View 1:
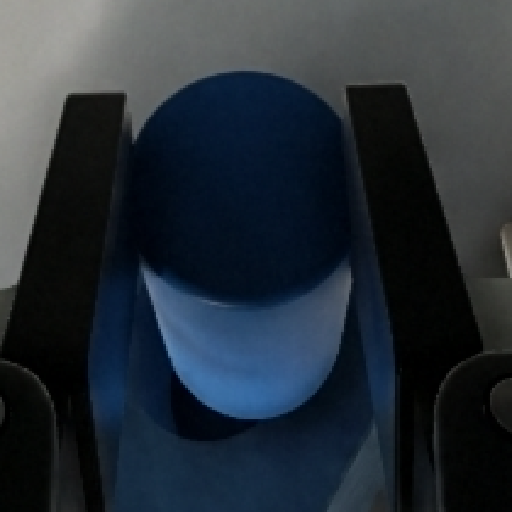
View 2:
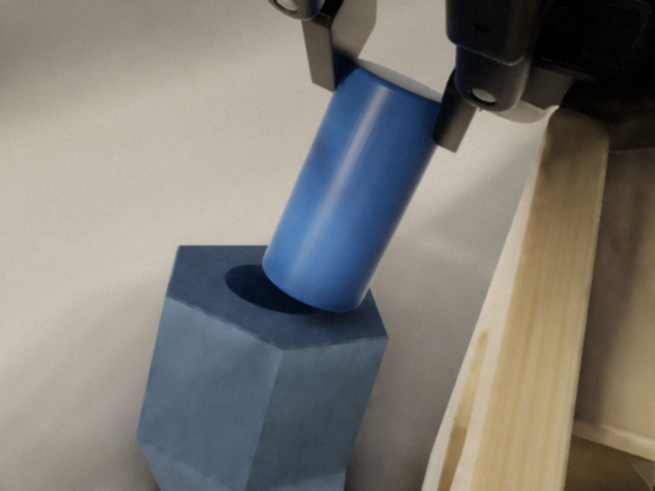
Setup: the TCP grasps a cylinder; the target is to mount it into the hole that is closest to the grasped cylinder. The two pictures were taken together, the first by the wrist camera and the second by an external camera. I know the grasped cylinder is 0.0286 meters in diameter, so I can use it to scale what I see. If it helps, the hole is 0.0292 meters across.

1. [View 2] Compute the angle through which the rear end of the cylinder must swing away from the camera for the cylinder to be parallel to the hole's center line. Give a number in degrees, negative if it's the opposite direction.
2
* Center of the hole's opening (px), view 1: [209, 337]
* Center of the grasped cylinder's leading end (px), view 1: [252, 319]
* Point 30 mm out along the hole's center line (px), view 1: [168, 280]
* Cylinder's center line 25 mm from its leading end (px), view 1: [249, 268]
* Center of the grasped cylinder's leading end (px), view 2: [311, 282]
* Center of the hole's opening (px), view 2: [278, 288]
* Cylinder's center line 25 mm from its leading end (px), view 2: [348, 200]
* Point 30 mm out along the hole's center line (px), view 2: [306, 183]
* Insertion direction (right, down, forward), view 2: [-0.26, 0.91, 0.32]
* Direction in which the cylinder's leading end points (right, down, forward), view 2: [-0.39, 0.85, 0.35]
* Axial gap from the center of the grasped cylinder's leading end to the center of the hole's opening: 4.2 mm
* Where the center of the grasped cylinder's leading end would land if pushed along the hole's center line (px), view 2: [307, 296]
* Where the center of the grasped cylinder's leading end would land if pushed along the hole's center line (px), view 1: [256, 326]

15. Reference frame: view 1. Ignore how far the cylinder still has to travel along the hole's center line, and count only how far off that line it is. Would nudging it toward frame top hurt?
Yes
